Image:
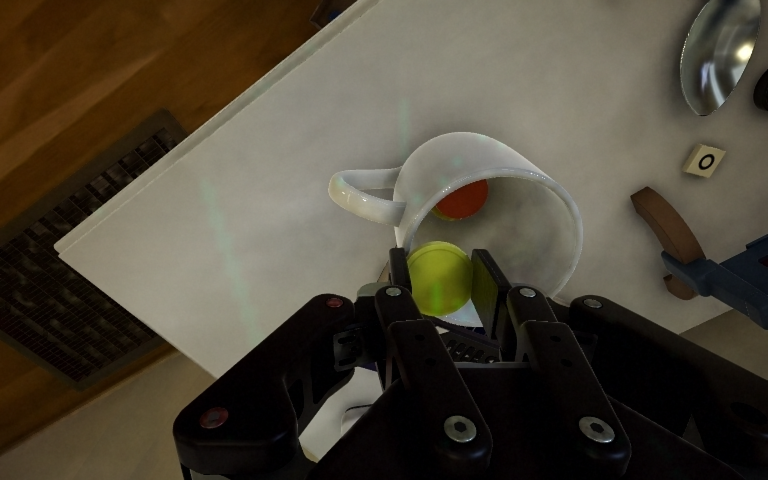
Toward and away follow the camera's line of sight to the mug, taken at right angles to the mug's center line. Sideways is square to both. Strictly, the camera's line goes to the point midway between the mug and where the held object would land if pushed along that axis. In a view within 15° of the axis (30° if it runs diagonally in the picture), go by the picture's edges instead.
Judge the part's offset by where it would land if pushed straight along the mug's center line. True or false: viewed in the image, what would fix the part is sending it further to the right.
True
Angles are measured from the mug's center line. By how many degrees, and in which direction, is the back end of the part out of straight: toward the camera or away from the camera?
13°, toward the camera
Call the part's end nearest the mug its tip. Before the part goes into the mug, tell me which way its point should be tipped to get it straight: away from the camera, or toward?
Toward
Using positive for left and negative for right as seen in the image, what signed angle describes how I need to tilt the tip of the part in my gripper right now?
-5°
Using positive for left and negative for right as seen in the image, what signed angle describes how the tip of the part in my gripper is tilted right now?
5°
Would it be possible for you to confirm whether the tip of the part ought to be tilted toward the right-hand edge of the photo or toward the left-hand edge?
It ought to be tilted toward the right-hand edge.
